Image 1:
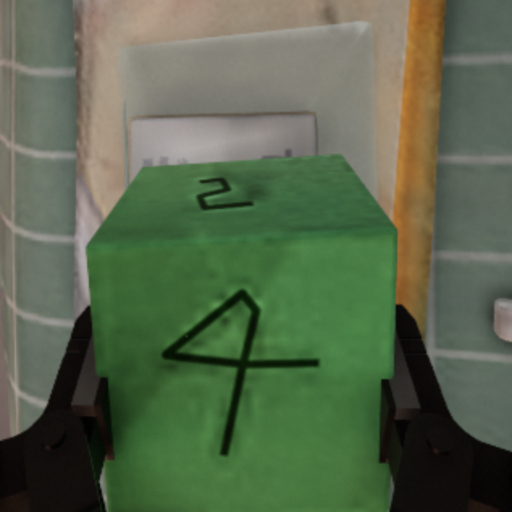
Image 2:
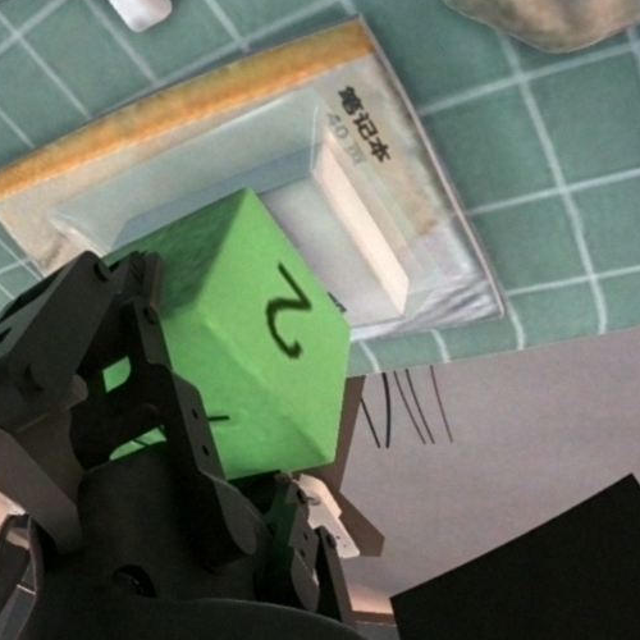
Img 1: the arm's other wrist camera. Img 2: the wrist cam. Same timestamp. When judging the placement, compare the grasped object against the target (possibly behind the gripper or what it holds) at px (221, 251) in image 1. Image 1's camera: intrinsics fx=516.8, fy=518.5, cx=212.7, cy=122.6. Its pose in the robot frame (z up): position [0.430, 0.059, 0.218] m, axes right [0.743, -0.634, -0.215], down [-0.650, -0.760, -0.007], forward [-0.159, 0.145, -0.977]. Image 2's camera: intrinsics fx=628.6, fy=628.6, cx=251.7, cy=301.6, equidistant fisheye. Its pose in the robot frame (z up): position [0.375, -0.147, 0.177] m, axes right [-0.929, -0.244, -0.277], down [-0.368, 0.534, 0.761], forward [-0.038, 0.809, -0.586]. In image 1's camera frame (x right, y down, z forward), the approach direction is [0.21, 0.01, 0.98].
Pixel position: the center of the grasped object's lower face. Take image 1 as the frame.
(242, 260)
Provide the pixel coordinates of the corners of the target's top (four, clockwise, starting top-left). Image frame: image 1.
(118, 107), (324, 99), (334, 408), (125, 390)
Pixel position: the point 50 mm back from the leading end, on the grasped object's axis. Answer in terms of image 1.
(242, 350)
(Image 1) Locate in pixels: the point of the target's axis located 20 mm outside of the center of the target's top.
(209, 264)
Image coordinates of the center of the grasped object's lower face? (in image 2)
(221, 292)
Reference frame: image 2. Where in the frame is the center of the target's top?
(250, 280)
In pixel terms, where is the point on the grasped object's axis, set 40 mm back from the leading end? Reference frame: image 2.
(192, 366)
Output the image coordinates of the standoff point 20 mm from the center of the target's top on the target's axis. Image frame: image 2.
(235, 320)
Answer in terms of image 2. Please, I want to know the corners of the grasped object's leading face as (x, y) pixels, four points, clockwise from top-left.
(95, 258), (257, 179), (352, 328), (194, 379)
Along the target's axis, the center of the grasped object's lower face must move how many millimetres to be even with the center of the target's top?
15 mm
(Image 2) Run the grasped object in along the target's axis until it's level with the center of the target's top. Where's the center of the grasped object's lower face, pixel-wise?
(233, 263)
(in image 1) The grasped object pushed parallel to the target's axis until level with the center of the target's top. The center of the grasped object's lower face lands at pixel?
(249, 250)
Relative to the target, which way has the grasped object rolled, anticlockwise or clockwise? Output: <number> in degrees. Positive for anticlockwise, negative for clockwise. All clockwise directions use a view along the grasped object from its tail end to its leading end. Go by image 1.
-1
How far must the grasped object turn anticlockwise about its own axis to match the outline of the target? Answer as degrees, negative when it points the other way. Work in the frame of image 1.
1
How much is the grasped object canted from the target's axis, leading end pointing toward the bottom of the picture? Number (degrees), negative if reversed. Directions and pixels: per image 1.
-11
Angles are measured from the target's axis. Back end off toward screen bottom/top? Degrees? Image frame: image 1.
Toward screen bottom, 11°
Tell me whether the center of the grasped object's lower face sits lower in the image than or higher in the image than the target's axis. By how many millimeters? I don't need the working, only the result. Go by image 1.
higher, 1 mm
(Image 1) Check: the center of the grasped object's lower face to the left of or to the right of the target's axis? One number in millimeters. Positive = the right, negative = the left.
11
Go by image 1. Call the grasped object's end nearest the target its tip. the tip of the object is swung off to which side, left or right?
left
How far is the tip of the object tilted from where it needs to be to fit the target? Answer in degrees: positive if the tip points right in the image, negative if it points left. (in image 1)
-9°
